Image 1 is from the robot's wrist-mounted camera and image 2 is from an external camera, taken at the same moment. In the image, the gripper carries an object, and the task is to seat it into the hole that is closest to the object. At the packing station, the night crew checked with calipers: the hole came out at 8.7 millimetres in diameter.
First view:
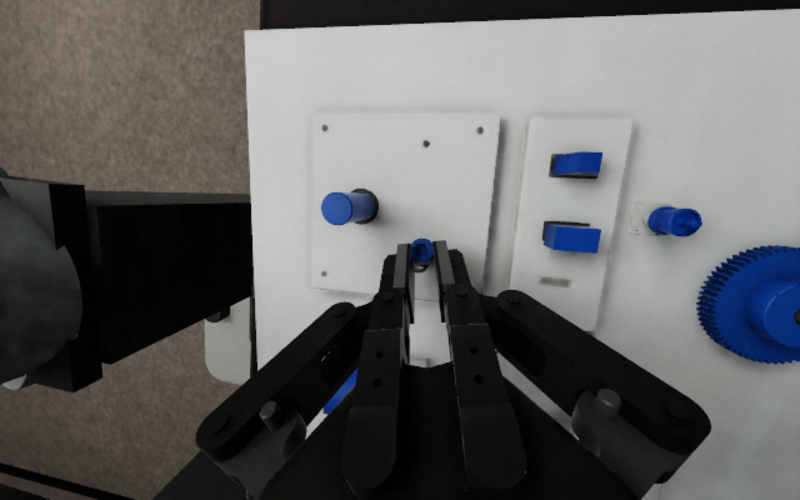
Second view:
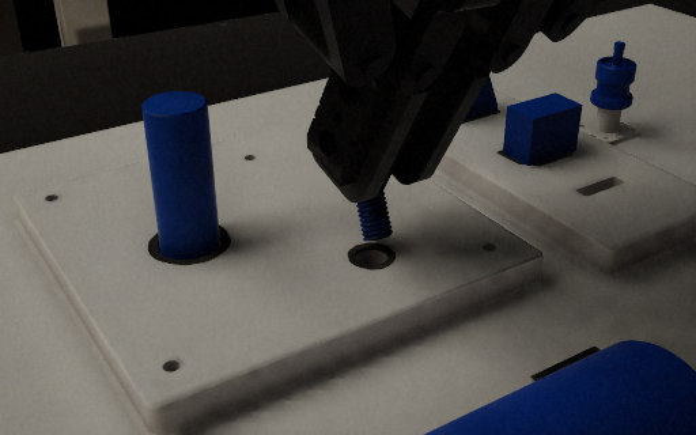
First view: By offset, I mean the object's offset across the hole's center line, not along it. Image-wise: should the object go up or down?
Down

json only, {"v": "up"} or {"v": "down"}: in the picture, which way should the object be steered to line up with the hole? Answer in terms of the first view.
{"v": "down"}

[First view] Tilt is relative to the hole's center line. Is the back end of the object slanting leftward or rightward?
It slants rightward.

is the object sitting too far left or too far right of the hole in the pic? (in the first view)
too far right

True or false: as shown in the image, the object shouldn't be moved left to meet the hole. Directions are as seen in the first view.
False

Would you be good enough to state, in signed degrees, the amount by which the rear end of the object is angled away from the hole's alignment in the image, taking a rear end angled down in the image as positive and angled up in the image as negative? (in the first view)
-23°
